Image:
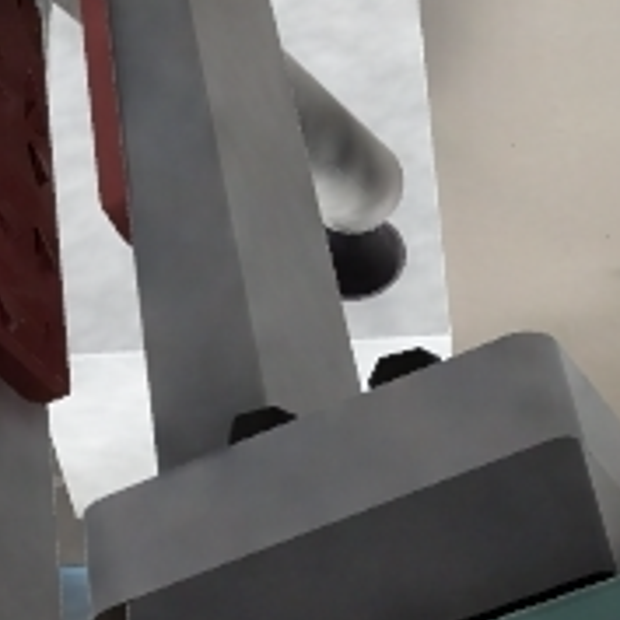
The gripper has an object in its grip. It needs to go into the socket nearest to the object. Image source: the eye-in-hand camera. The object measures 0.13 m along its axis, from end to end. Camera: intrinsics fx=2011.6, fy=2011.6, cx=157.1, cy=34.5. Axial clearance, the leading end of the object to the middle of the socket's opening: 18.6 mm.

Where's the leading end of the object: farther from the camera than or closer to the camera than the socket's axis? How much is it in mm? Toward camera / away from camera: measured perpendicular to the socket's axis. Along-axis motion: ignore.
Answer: Closer, 5.4 mm

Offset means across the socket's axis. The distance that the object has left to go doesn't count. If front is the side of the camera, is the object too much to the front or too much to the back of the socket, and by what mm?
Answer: Too much to the front, 5.4 mm.

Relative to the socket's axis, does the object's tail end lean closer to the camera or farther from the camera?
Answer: Closer
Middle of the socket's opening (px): (348, 254)
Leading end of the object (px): (363, 192)
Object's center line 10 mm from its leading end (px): (323, 157)
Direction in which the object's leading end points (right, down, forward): [0.48, 0.40, 0.78]
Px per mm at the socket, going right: 9.1
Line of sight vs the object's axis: 31°
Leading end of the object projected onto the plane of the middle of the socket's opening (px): (371, 294)
